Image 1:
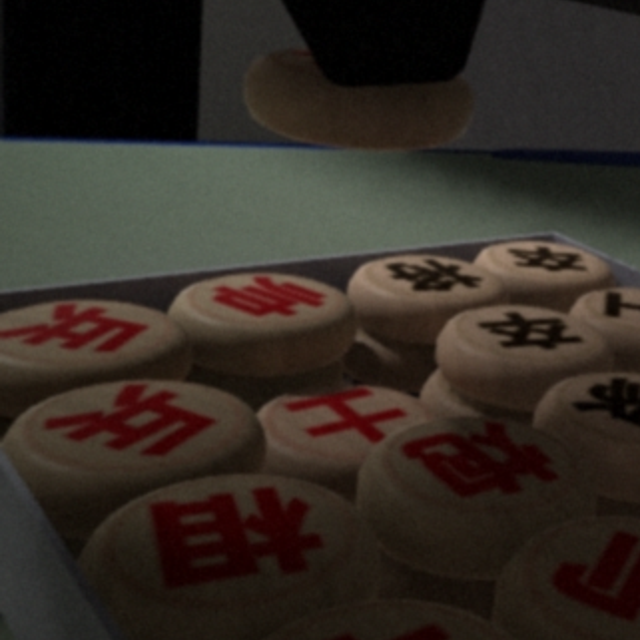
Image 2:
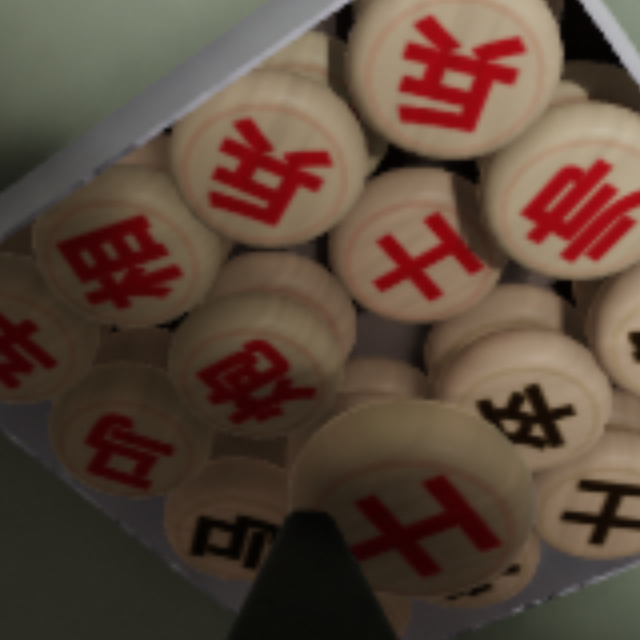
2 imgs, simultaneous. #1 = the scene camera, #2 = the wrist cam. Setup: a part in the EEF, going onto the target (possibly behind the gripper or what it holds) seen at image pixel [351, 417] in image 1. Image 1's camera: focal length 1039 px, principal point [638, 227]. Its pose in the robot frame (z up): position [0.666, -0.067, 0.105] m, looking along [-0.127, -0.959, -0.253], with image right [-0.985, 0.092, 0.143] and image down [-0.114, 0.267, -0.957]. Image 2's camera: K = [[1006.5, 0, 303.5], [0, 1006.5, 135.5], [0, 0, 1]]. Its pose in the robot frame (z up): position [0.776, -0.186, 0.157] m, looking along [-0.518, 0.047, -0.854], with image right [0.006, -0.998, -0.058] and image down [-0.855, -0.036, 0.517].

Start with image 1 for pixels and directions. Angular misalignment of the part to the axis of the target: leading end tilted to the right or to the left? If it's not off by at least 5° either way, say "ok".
ok
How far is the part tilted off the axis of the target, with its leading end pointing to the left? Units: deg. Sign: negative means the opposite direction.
-1
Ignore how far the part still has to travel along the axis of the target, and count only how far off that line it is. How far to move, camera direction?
2.3 mm away from the camera.
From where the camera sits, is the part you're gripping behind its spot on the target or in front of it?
In front
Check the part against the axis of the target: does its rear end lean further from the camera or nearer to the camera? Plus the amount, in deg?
Nearer, 1°
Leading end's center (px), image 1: [360, 129]
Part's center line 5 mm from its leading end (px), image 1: [362, 89]
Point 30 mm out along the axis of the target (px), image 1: [368, 201]
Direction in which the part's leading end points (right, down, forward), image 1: [-0.14, 0.95, 0.27]
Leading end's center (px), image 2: [410, 471]
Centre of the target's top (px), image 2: [418, 263]
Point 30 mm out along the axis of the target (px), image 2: [428, 417]
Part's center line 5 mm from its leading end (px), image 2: [410, 508]
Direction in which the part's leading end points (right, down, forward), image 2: [0.08, -0.51, 0.86]
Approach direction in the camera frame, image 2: [0.06, -0.52, 0.85]
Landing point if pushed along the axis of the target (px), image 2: [401, 255]
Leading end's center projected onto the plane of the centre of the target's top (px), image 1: [337, 425]
